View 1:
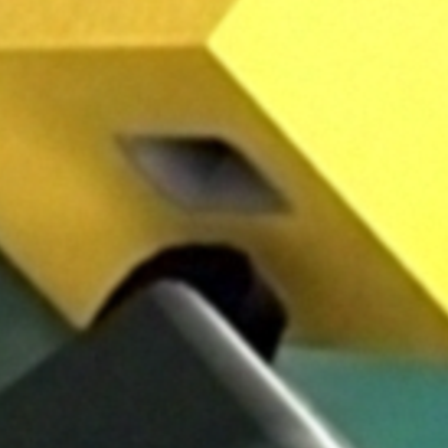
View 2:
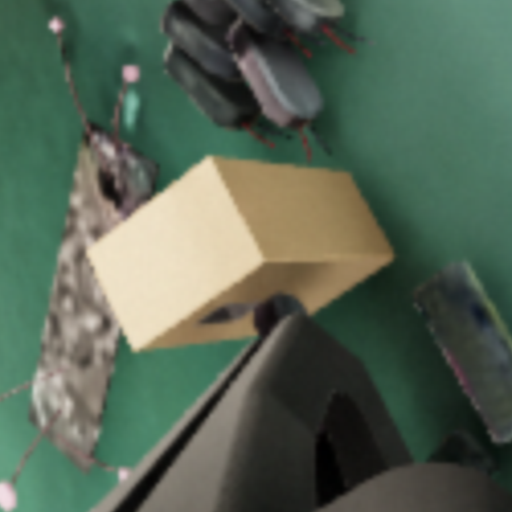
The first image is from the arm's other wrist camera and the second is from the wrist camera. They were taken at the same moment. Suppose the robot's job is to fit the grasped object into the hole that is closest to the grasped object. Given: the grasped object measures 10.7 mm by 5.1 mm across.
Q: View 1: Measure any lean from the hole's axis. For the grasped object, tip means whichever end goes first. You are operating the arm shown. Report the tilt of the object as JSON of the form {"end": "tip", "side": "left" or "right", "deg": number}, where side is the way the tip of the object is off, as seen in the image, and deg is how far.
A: {"end": "tip", "side": "left", "deg": 3}
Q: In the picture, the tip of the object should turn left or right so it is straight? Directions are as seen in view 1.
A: right
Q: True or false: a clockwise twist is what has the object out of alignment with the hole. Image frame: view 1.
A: True
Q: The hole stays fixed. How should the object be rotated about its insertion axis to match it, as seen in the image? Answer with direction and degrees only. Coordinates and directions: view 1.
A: counterclockwise 7 degrees
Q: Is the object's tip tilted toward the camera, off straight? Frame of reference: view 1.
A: No.
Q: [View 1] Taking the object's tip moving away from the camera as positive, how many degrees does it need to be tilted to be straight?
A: -2°
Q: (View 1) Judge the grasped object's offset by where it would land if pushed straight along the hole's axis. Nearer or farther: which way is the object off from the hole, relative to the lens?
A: Farther
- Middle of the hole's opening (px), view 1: (202, 174)
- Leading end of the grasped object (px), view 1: (234, 261)
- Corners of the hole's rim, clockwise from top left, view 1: (112, 136), (228, 138), (296, 212), (177, 207)
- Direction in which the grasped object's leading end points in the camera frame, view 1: [0.53, -0.77, 0.37]
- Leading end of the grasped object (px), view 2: (271, 298)
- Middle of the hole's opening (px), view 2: (229, 313)
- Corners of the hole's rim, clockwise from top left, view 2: (193, 325), (223, 305), (263, 301), (235, 320)
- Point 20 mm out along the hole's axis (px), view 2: (292, 434)
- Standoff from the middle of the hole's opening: 1.1 mm
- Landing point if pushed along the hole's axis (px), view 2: (267, 292)
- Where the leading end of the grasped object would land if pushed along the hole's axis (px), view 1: (246, 246)
